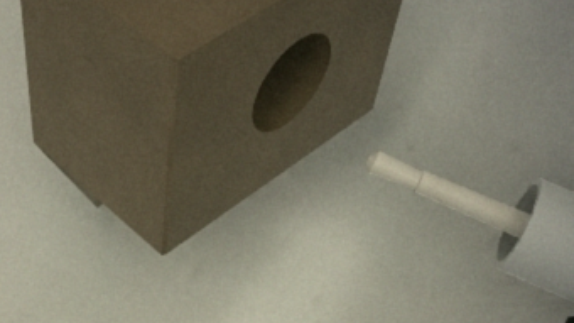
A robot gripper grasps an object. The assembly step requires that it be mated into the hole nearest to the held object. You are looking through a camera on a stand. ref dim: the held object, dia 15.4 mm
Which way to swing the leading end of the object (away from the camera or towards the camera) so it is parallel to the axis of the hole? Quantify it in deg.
Away, 22.6°

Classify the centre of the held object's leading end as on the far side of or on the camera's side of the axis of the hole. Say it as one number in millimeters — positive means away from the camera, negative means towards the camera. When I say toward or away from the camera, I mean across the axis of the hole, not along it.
-4

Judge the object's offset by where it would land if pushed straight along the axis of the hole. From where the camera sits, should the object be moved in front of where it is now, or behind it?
behind

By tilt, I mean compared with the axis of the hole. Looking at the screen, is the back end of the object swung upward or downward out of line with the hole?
upward

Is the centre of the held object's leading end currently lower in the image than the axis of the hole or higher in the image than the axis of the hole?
Lower

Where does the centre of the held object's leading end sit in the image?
[368, 159]

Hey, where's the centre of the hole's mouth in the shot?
[292, 83]

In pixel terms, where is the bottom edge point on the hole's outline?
[258, 130]

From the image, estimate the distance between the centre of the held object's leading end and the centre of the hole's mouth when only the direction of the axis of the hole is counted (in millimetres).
21 mm

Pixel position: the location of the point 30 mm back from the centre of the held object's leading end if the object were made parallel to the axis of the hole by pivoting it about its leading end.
[528, 273]

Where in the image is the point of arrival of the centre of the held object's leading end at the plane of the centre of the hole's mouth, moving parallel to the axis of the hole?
[273, 92]

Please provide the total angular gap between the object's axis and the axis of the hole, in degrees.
25.4°
